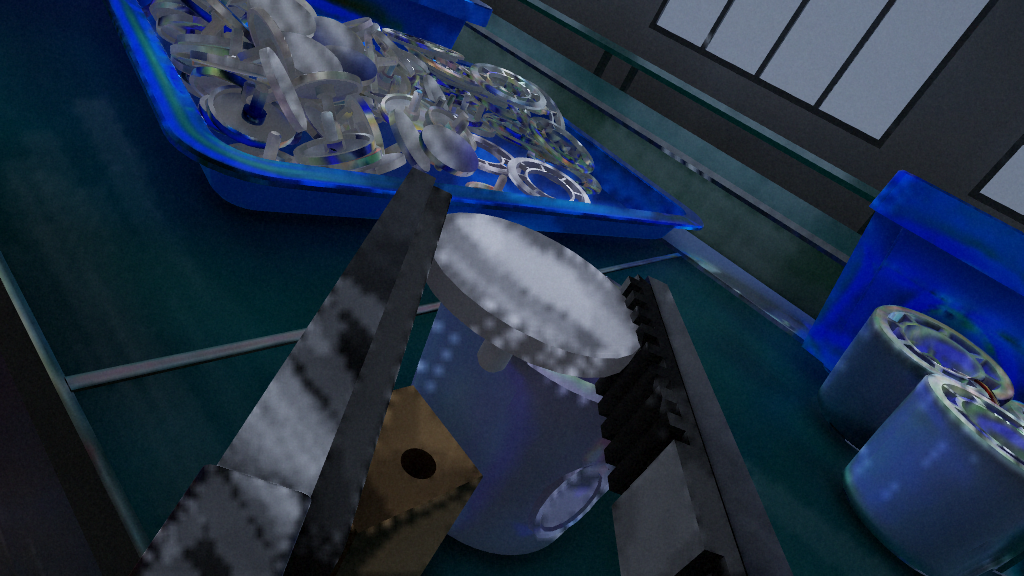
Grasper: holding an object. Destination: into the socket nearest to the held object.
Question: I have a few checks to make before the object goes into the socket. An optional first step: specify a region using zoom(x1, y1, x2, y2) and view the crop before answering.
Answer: zoom(270, 170, 670, 570)
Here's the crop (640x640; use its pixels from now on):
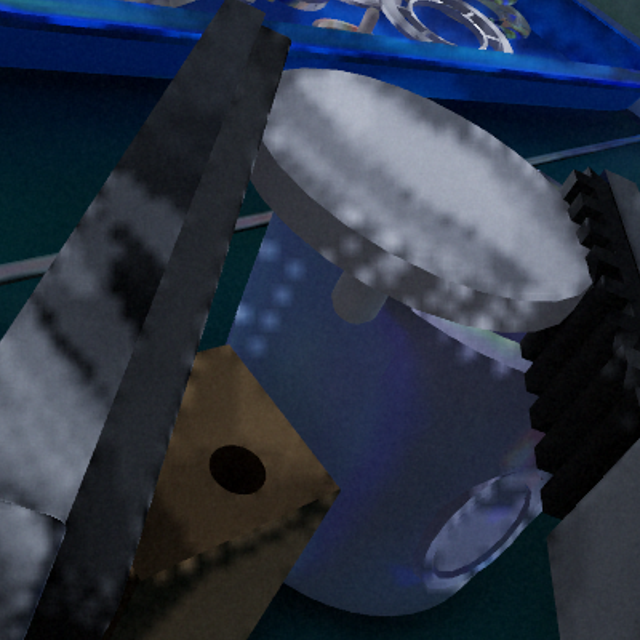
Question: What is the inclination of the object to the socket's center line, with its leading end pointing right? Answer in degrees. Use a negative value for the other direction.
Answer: 0
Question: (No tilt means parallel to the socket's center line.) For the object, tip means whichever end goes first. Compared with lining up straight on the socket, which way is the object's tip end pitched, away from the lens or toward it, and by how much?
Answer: Toward the lens, 2°
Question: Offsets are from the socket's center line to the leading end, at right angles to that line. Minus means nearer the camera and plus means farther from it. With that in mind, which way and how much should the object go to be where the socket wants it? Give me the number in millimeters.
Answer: +3 mm
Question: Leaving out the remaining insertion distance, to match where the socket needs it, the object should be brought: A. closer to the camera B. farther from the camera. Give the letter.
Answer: B
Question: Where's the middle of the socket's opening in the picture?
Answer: (237, 469)
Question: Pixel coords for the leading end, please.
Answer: (349, 312)
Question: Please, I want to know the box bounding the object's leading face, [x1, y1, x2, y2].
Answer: [326, 295, 371, 329]
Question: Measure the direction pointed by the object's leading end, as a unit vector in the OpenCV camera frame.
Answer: [-0.44, 0.80, 0.42]
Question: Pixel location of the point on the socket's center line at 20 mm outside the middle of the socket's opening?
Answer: (309, 338)
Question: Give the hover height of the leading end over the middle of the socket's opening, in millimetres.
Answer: 27 mm
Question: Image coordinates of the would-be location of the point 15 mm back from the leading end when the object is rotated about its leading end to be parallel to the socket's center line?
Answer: (421, 183)
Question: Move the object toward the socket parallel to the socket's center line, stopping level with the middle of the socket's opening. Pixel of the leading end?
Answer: (244, 498)
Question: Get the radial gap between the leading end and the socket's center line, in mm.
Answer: 4 mm
